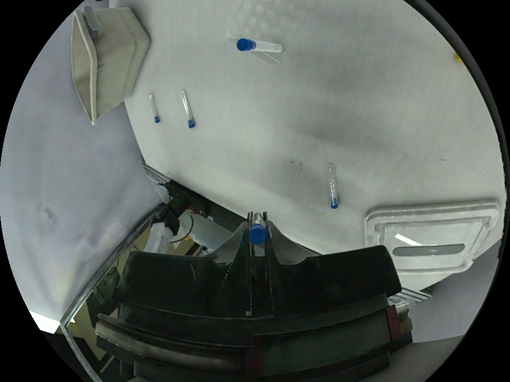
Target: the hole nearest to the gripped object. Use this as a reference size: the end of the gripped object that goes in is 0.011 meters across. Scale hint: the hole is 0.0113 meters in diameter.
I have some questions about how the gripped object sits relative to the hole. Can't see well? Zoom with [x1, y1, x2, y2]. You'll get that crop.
[220, 180, 320, 280]
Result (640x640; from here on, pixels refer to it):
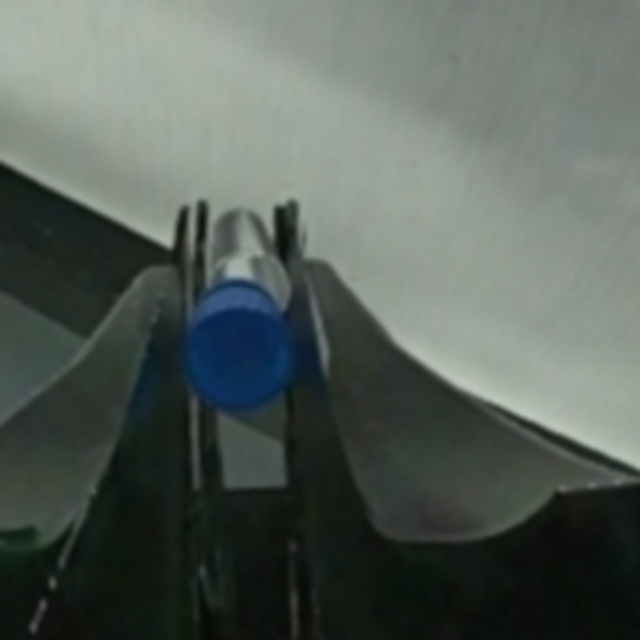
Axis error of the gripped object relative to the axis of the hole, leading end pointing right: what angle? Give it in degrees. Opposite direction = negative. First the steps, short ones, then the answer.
Leading end at (236, 314)
10 mm back along its center line: (237, 340)
If it were straight, that would be at (237, 330)
The difference has a component of 0.3 px right
At about 8.37 px/mm, that's 0.3 / 8.37 = 0.0 mm
Its rear end leans asin(0.0 / 10) = 0° that way
So: 0
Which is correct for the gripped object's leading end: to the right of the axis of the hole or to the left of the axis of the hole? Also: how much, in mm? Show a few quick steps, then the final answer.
Leading end at (236, 314), hole at (248, 290)
Gap along the axis ≈ 21.3 mm
Pushed straight in, it lands at (234, 288)
Its miss has a component of 14.1 px left
Scale that way ≈ 6.81 px/mm
Offset = 14.1 / 6.81 = 2.1 mm
So: Left, 2.1 mm
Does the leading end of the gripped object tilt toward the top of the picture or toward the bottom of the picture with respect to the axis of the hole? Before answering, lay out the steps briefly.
Leading end at (236, 314)
10 mm back along its center line: (237, 340)
If it were straight, that would be at (237, 330)
The difference has a component of 10.8 px toward the bottom of the picture
At about 8.12 px/mm, that's 10.8 / 8.12 = 1.3 mm
Its rear end leans asin(1.3 / 10) = 7° that way, so its leading end points toward the top of the picture
So: Up
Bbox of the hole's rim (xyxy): [209, 252, 286, 327]
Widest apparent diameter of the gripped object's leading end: 85 px
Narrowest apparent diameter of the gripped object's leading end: 80 px
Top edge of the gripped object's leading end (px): (236, 274)
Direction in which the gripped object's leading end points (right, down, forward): [-0.01, -0.10, 0.99]
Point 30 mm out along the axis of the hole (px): (254, 330)
